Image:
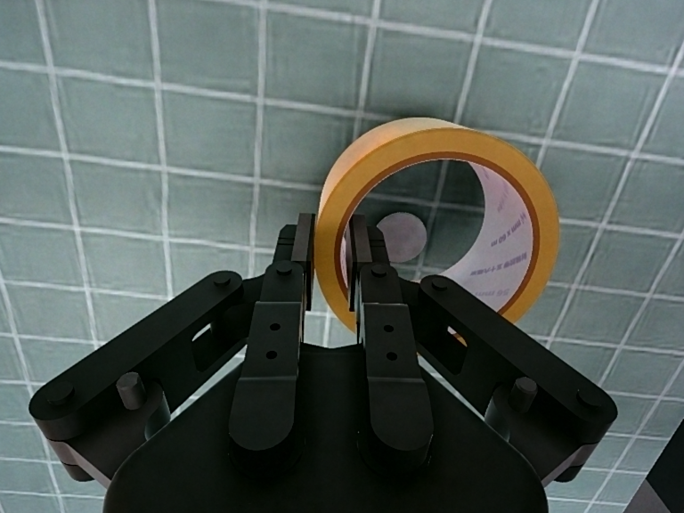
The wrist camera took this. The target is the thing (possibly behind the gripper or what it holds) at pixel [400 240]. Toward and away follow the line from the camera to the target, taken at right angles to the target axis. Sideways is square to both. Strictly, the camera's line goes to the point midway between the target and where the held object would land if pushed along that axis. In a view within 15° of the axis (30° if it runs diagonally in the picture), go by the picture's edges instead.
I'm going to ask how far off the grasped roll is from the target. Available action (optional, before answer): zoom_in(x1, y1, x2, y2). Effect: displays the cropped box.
zoom_in(250, 50, 540, 340)
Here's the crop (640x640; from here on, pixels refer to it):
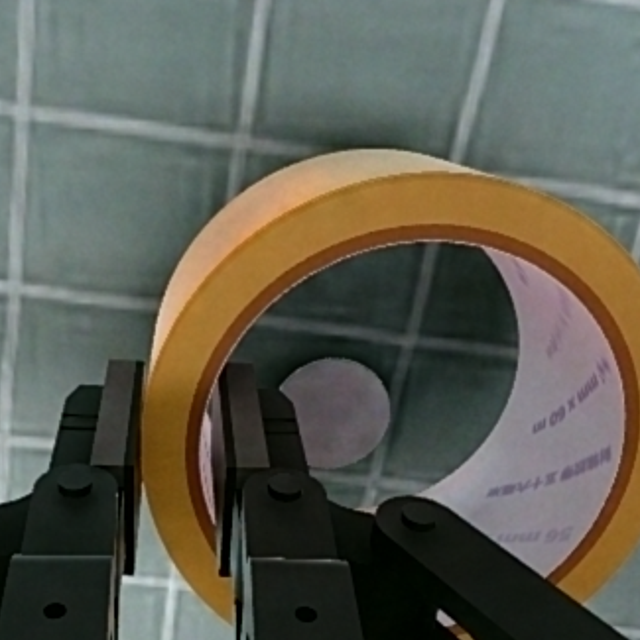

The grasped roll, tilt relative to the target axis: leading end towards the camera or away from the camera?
away

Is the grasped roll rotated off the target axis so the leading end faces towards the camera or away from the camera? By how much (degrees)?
4.0 degrees away

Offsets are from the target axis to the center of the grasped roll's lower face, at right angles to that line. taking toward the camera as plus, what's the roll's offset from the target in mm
+12 mm

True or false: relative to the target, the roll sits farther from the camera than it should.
False

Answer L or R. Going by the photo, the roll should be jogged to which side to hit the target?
L
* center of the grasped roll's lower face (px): [358, 364]
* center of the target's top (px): [332, 419]
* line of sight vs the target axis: 26.1 degrees
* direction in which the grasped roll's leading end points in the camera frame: [-0.01, -0.38, 0.92]
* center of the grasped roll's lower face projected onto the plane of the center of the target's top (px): [356, 359]
